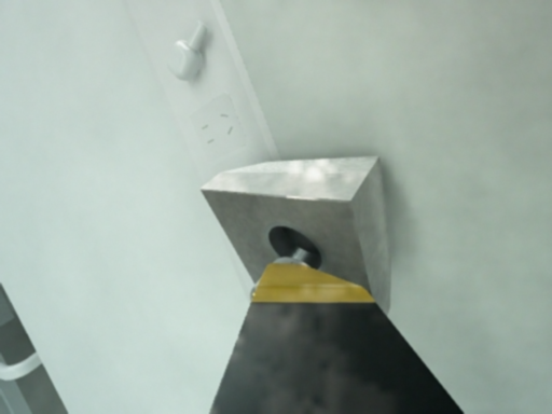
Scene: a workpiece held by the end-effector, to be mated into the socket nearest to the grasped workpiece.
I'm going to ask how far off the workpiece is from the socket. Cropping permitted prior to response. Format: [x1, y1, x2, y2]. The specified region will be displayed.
[260, 180, 390, 310]
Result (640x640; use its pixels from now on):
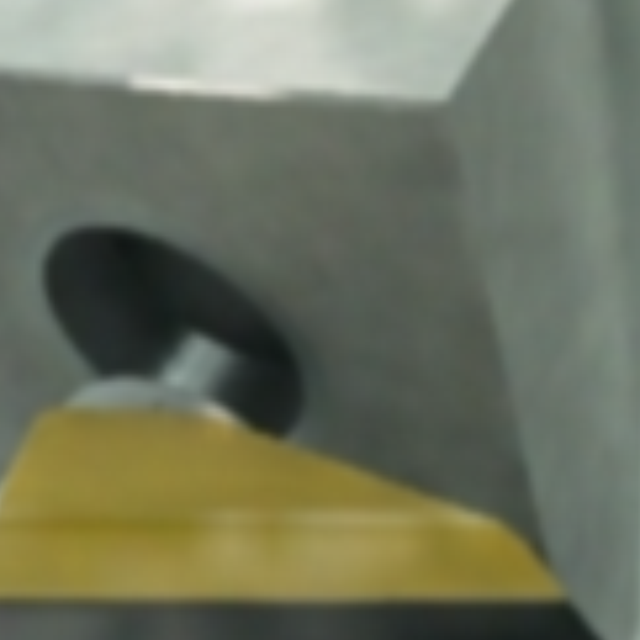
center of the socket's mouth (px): (167, 340)
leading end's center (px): (186, 481)
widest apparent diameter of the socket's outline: 304 px
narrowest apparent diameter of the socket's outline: 156 px
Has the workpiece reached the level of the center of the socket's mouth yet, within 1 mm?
no
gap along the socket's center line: 9 mm
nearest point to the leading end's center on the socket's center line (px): (118, 409)
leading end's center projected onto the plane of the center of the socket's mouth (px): (232, 410)
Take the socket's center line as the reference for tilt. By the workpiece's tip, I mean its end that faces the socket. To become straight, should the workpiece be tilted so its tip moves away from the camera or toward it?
It should be tilted so its tip moves toward the camera.
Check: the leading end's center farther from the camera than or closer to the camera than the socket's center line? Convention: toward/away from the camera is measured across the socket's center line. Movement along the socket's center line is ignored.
farther
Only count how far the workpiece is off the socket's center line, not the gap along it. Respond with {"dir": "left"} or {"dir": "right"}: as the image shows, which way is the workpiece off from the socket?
{"dir": "right"}
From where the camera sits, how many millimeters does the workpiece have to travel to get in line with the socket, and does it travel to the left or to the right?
9 mm, to the left
